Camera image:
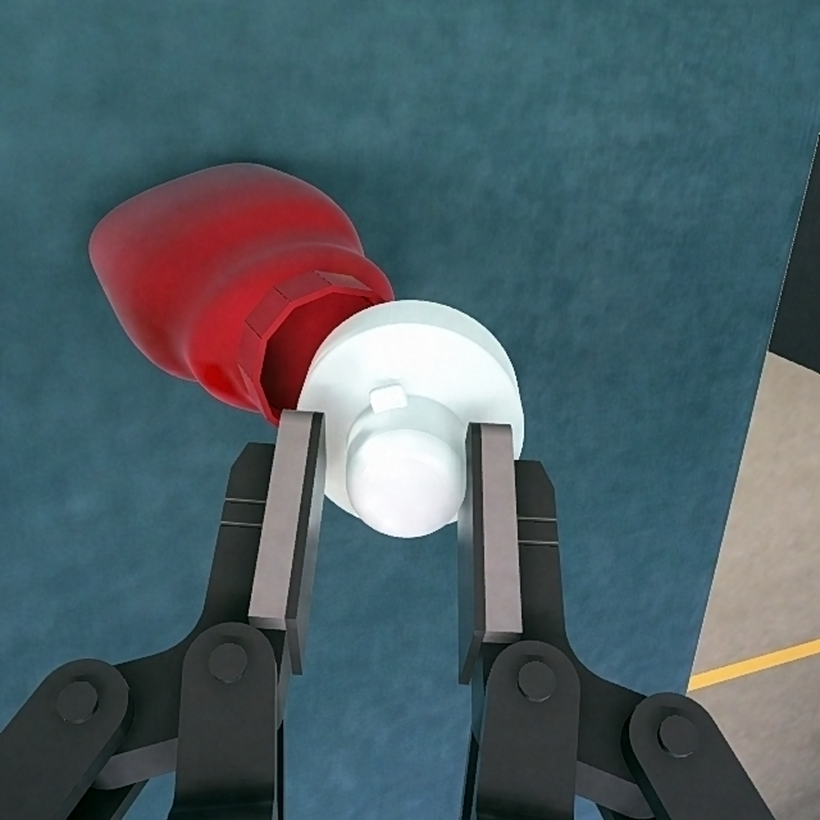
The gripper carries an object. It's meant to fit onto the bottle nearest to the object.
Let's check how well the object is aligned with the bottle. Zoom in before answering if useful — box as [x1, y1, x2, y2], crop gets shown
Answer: [290, 240, 740, 690]
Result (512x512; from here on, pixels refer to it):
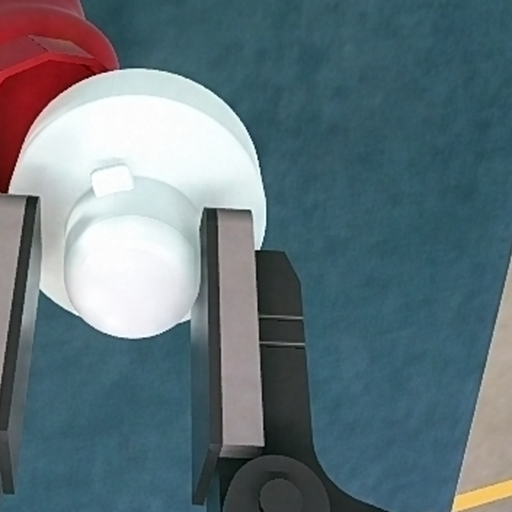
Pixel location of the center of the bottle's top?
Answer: (53, 147)
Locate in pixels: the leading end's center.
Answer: (138, 183)
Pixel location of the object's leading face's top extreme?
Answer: (138, 67)
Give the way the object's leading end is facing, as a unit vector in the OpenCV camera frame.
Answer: [0.03, -0.42, 0.91]
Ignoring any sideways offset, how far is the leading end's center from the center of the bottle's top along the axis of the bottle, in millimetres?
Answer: 21 mm
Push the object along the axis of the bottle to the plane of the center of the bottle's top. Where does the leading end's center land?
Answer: (93, 143)
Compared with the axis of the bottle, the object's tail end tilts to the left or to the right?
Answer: left
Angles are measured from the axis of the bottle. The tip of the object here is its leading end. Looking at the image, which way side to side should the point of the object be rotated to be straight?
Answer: Left
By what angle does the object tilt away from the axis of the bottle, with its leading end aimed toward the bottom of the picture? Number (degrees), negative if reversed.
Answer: -1
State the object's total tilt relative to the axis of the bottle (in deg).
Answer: 26 deg
